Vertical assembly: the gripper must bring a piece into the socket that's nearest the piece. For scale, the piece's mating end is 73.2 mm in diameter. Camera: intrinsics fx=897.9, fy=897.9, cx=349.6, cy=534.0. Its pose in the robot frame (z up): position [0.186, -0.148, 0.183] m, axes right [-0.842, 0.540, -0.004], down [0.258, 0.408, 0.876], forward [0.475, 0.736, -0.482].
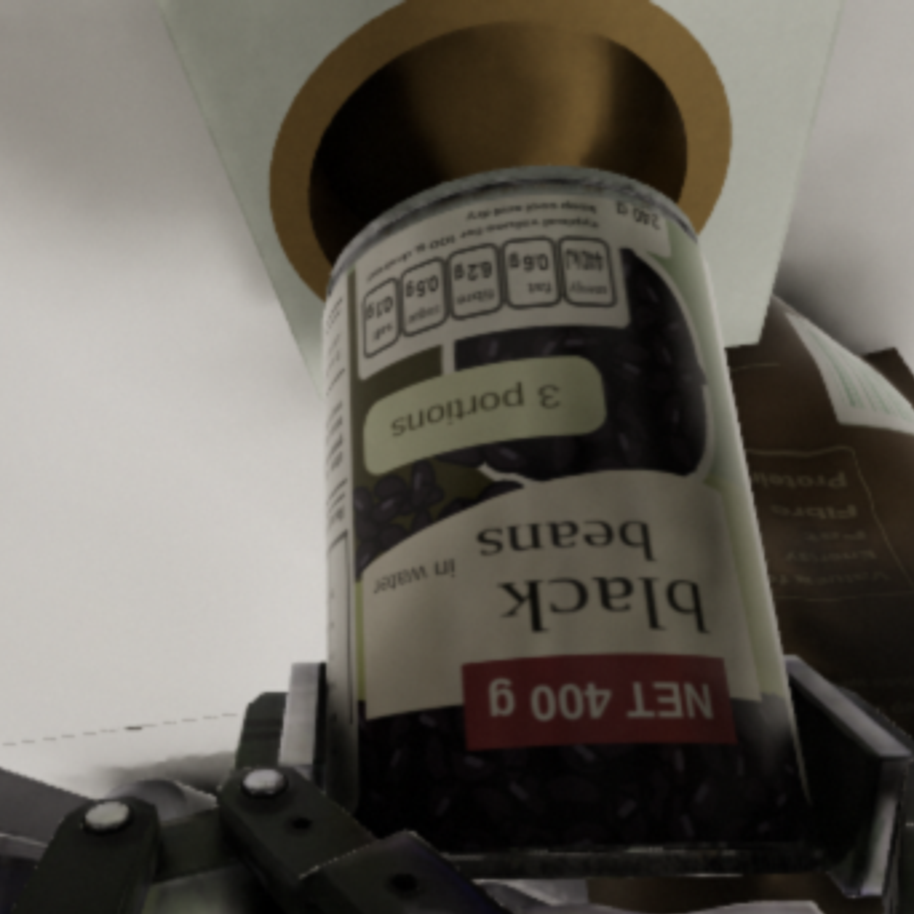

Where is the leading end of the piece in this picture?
[507, 297]
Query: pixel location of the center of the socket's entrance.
[493, 202]
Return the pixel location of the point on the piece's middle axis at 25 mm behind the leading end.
[518, 409]
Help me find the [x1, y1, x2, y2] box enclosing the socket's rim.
[308, 20, 687, 328]
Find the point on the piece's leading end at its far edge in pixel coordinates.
[516, 385]
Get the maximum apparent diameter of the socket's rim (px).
385
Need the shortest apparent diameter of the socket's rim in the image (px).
299
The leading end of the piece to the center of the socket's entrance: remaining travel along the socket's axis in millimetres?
20.1 mm
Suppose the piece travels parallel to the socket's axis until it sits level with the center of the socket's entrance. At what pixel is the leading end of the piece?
[499, 225]
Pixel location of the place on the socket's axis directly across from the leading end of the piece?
[500, 275]
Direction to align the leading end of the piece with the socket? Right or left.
Left
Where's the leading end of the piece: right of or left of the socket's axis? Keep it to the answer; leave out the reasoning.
Right
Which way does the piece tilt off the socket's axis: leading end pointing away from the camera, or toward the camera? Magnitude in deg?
9 degrees toward
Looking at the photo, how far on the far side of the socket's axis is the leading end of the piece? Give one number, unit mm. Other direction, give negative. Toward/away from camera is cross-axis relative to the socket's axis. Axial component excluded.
6.3
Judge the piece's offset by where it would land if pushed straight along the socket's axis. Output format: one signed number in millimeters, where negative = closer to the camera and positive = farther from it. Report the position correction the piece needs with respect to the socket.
-6.3
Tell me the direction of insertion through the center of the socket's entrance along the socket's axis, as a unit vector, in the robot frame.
[0.00, 0.00, -1.00]
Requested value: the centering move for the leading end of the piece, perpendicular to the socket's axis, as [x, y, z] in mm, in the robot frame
[-1.3, -6.2, 0.0]
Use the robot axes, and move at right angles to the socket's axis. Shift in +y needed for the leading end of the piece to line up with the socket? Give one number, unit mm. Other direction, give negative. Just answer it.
-6.2
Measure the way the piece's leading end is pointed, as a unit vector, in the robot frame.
[-0.06, -0.14, -0.99]
